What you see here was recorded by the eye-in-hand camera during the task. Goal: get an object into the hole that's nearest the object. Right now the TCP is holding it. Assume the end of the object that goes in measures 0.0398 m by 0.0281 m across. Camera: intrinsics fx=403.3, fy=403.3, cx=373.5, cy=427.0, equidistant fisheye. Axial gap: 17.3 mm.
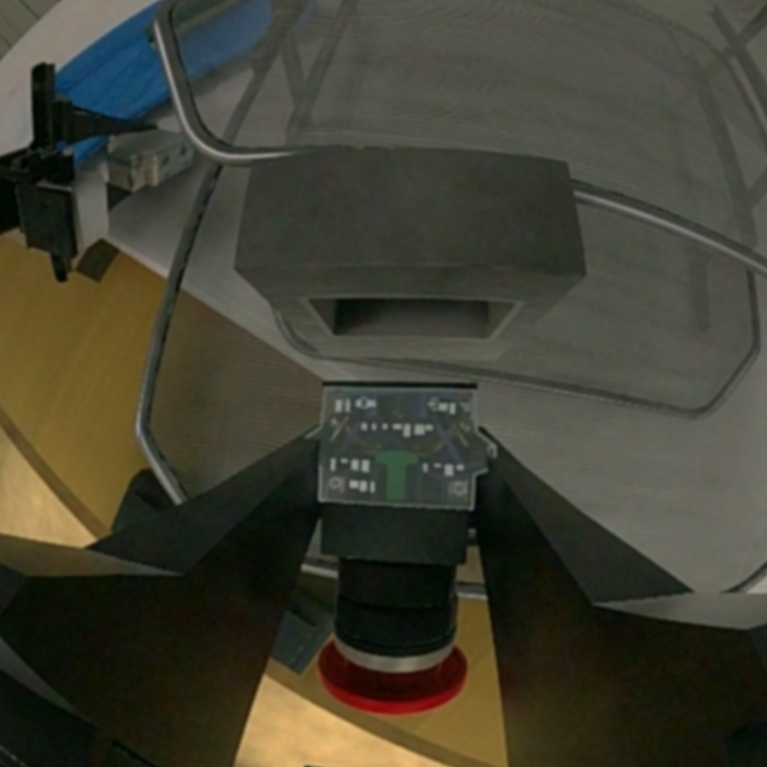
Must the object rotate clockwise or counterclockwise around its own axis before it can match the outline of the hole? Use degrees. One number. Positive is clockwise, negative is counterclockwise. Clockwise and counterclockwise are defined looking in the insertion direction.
5

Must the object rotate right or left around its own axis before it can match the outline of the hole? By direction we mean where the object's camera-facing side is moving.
right

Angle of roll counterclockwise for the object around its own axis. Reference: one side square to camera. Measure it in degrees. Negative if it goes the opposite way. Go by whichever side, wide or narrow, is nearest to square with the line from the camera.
6

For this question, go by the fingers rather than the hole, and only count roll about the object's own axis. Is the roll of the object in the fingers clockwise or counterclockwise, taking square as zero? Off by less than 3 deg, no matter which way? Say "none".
counterclockwise

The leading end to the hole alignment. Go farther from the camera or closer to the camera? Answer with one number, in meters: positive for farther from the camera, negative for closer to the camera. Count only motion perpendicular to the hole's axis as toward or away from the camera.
0.0007
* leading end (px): (405, 390)
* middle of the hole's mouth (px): (411, 320)
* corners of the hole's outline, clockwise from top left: (306, 298), (516, 302), (488, 339), (334, 335)
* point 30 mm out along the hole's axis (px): (408, 445)
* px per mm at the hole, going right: 4.2
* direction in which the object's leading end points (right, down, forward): [0.04, -1.00, 0.03]
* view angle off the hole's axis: 73 deg
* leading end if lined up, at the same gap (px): (410, 390)
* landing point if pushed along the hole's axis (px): (406, 319)
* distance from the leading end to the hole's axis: 0.0014 m
